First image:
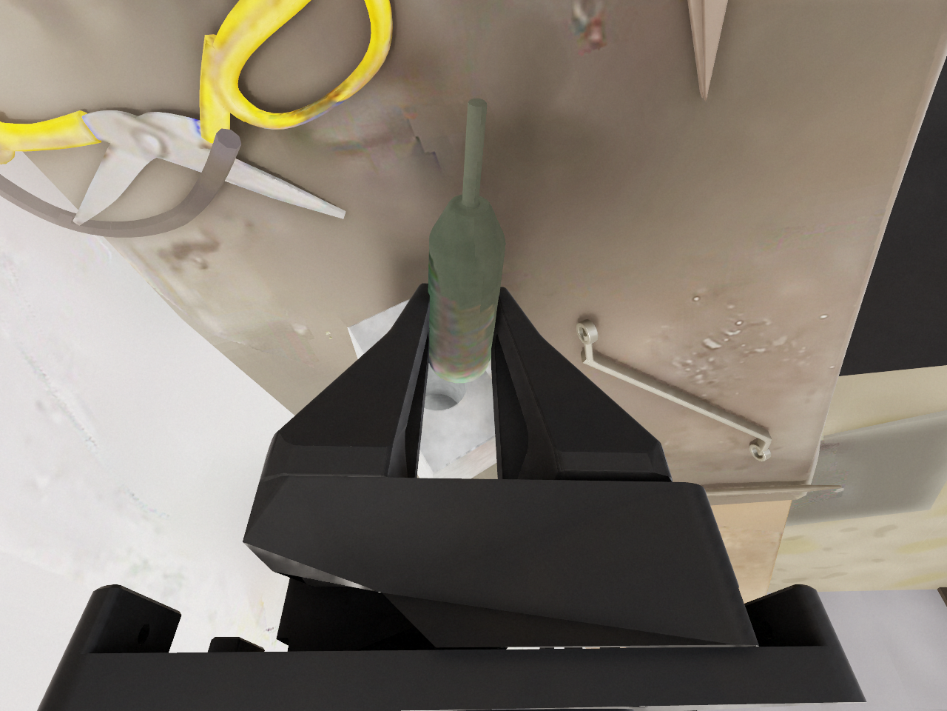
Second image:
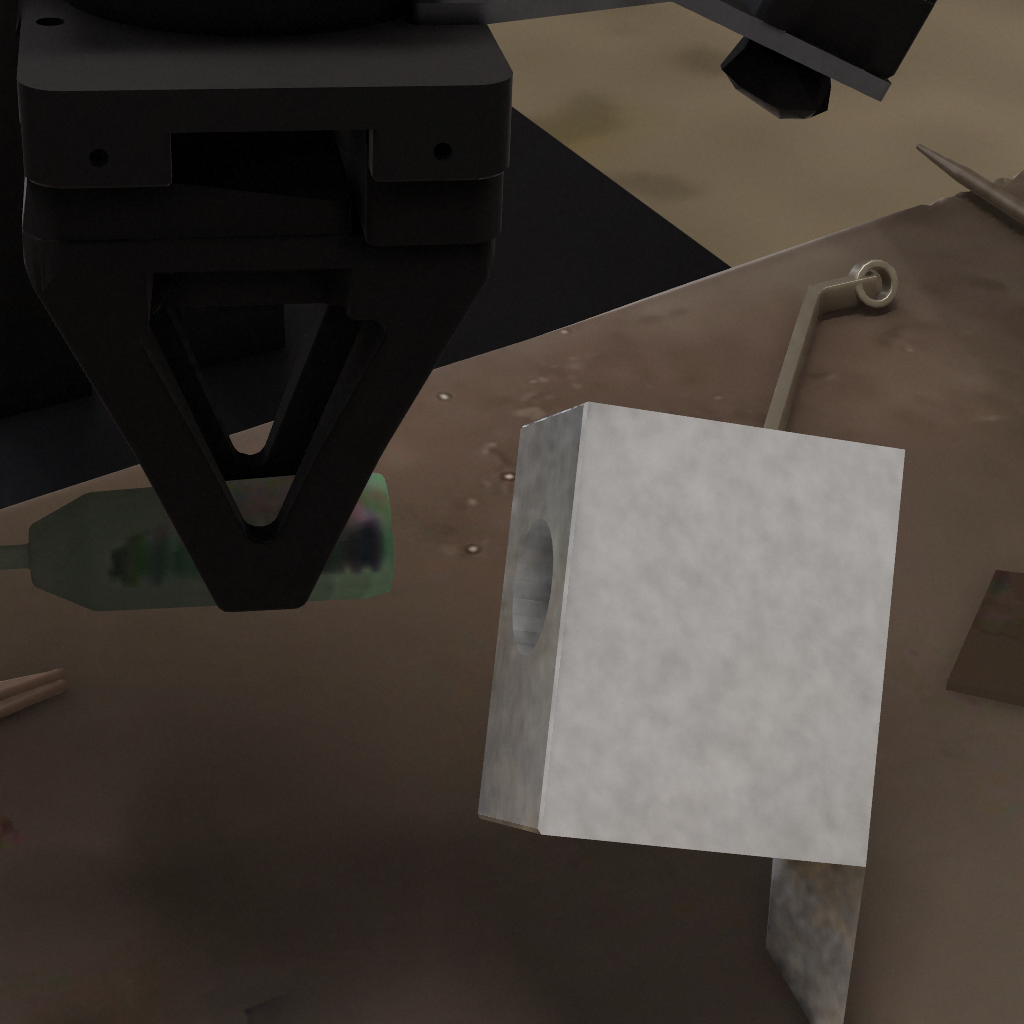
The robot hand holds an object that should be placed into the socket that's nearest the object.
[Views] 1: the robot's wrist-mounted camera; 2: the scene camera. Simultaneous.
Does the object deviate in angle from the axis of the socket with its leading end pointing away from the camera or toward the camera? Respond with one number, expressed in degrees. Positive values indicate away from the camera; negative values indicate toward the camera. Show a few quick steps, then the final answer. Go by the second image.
If it were straight, the object would be seen about 78° from end-on
It's seen about 84° from end-on
Its tail end leans 84 - 78 = 6° away from the camera, so its leading end points toward the camera
Answer: -6
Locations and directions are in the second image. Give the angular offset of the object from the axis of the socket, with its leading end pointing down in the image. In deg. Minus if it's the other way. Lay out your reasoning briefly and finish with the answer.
Leading end at [386, 532]
50 mm back along its center line: [88, 552]
If it were straight, that would be at [91, 493]
The difference has a component of 58.7 px down in the image
At about 6.04 px/mm, that's 58.7 / 6.04 = 9.7 mm
Its tail end leans asin(9.7 / 50) = 11° that way, so its leading end points up in the image
Answer: -11
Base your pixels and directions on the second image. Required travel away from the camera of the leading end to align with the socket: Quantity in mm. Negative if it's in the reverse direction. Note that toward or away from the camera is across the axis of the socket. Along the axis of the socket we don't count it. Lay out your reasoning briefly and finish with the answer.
The second image: leading end at [386, 532], socket at [532, 586]
The first image: leading end at [458, 360], socket at [437, 382]
Let g be the gap along the axis, d the offset away from the second image's camera, and s the offset downward in the second image
s ≈ -5.9 mm
In the second image it looks 25.7 mm out along the axis: 0.96 g + 0.27 d = 25.7
In the first image it looks 7.0 mm across the axis (right is positive): 0.89 d - 0.45 s = 7.0
Solving: g = 25.4 mm, d = 4.9 mm
Answer: -4.9
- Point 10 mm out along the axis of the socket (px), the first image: [437, 371]
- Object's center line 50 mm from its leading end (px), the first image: [467, 237]
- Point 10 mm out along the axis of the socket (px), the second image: [475, 579]
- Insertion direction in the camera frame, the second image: [0.96, 0.13, 0.26]
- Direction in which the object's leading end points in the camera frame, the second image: [0.99, -0.06, 0.16]
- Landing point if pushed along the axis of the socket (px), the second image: [529, 551]
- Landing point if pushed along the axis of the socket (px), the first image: [455, 389]
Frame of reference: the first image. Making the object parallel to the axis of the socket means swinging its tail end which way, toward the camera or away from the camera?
Toward
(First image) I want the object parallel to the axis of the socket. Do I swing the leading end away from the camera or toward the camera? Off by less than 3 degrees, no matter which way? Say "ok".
Away
